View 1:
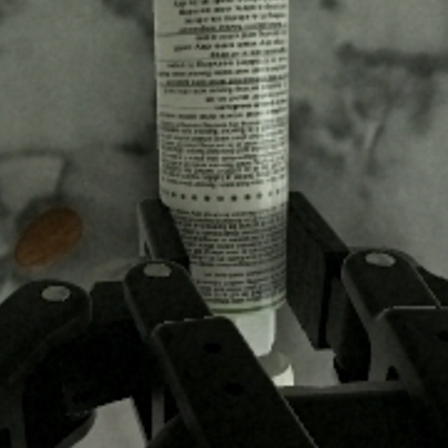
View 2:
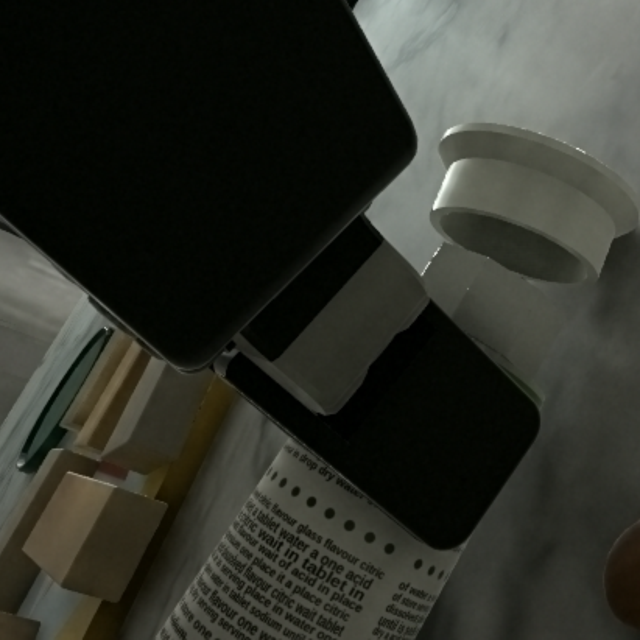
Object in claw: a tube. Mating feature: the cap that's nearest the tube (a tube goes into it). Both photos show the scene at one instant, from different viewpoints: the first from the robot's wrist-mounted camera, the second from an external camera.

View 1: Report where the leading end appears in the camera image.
x=225, y=340
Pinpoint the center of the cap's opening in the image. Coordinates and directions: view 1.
x=230, y=365
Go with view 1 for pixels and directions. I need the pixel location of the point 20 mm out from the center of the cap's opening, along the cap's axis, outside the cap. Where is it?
x=220, y=285
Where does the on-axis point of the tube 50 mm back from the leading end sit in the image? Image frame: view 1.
x=222, y=137
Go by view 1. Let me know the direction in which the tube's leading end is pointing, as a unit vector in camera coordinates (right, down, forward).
[0.06, 0.97, 0.22]
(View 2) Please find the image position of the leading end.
x=499, y=285
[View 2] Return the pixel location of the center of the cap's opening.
x=513, y=249
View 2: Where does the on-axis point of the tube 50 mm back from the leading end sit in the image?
x=307, y=600
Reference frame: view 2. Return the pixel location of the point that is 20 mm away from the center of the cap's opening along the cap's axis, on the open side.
x=466, y=368
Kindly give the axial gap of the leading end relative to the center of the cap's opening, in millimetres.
6 mm
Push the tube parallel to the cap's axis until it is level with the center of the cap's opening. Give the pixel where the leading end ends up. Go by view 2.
x=513, y=249
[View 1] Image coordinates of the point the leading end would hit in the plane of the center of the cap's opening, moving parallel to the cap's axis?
x=228, y=365
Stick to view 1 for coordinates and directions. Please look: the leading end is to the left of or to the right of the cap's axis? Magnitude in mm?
0 mm
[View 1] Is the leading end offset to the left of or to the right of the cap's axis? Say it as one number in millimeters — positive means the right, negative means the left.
0
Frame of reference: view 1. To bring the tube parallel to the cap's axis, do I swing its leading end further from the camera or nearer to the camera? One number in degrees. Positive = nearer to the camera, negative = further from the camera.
7.6
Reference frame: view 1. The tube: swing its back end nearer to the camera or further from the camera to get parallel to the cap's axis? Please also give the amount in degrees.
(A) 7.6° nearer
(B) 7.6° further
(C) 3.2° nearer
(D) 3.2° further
B
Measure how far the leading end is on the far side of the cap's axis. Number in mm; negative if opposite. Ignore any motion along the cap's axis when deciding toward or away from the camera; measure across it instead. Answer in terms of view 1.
0
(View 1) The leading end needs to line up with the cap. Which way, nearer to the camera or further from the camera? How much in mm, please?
0 mm
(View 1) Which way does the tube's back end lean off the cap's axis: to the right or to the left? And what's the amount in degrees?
Right, 5.7°
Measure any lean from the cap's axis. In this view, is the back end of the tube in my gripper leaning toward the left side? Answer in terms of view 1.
No
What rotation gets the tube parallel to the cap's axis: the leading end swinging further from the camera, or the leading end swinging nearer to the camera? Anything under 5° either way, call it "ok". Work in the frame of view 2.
ok
